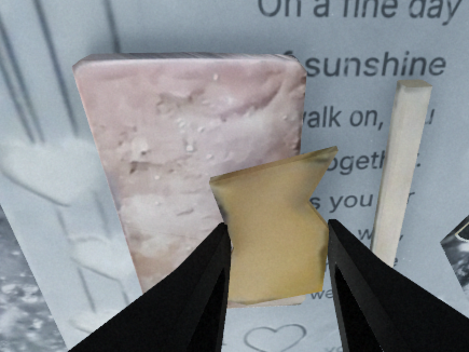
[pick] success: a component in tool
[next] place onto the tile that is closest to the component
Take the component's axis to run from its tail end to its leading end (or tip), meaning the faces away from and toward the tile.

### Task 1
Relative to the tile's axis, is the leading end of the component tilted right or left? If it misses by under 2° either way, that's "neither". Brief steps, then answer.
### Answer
Leading end at (269, 232)
10 mm back along its center line: (269, 254)
If it were straight, that would be at (271, 254)
The difference has a component of 2.1 px left
At about 3.03 px/mm, that's 2.1 / 3.03 = 0.7 mm
Its tail end leans asin(0.7 / 10) = 4° that way, so its leading end points right
So: right

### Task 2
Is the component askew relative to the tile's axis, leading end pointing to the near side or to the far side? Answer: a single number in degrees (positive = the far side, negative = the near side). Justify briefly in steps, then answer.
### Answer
If it were straight, the component would be seen about 44° from end-on
It's seen about 45° from end-on
Its tail end leans 45 - 44 = 1° to the far side, so its leading end points to the near side
So: -1

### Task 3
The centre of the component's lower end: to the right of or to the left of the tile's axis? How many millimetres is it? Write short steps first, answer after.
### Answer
Leading end at (269, 232), tile at (215, 212)
Gap along the axis ≈ 5.6 mm
Pushed straight on, it lands at (268, 220)
Its miss has a component of 53.0 px right
Scale that way ≈ 2.75 px/mm
Offset = 53.0 / 2.75 = 19.3 mm
So: right, 19.3 mm

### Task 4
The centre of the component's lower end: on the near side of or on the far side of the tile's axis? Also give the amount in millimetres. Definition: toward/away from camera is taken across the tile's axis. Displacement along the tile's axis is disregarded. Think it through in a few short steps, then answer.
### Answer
Leading end at (269, 232), tile at (215, 212)
Gap along the axis ≈ 5.6 mm
Pushed straight on, it lands at (268, 220)
Its miss has a component of 8.8 px to the far side
Scale that way ≈ 2.12 px/mm
Offset = 8.8 / 2.12 = 4.2 mm
So: far side, 4.2 mm
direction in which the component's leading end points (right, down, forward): [-0.04, -0.44, 0.90]
